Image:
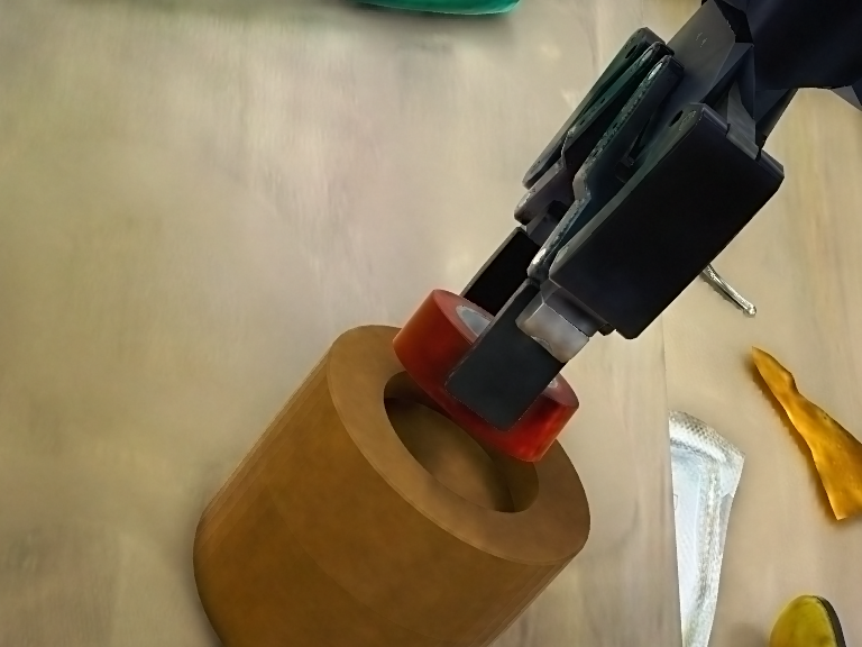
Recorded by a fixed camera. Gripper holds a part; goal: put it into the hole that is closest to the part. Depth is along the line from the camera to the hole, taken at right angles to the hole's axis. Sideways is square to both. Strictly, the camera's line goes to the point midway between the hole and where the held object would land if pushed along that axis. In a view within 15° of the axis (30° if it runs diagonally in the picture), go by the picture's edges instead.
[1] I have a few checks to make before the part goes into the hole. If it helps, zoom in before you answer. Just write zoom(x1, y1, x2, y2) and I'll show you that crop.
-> zoom(260, 270, 570, 580)
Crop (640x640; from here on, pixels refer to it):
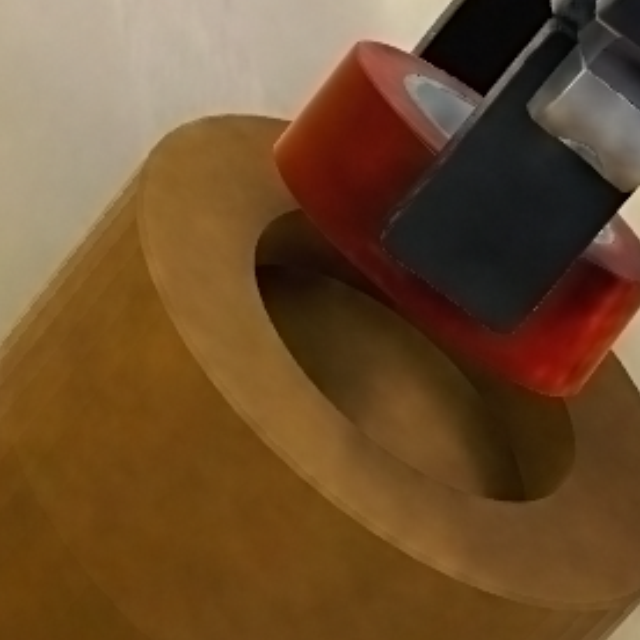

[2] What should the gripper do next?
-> Tilt the part's tail end 14.8 degrees closer to the camera, pivoting on its leading end. Shift the part 6.5 mm right. Then guide it straight in.
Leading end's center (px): (424, 269)
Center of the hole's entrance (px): (417, 351)
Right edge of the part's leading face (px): (577, 395)
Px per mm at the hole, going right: 7.4
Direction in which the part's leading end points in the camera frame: [-0.62, 0.76, 0.20]
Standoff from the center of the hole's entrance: 10.2 mm
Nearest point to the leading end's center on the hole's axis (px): (461, 300)
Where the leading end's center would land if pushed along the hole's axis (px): (380, 320)
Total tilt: 14.8 degrees
